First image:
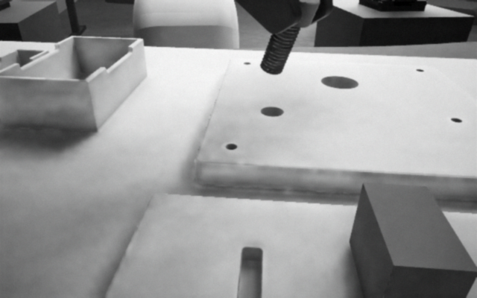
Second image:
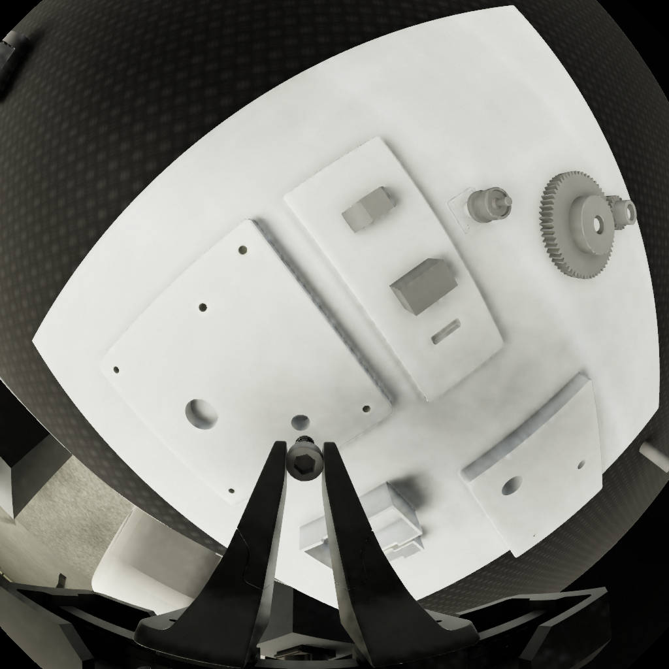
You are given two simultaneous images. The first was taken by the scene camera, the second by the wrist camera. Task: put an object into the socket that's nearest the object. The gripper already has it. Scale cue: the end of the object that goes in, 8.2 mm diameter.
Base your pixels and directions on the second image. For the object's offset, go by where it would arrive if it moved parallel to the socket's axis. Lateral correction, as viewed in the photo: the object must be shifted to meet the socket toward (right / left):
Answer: Left
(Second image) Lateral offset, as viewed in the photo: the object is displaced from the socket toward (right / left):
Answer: Right
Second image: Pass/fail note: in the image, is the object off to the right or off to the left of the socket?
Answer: Off to the right
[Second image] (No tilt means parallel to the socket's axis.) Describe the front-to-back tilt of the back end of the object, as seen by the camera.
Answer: Leaning toward the camera
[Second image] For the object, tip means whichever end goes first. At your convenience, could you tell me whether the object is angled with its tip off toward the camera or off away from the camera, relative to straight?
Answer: Away
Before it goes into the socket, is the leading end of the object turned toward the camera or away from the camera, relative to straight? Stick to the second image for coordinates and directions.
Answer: away
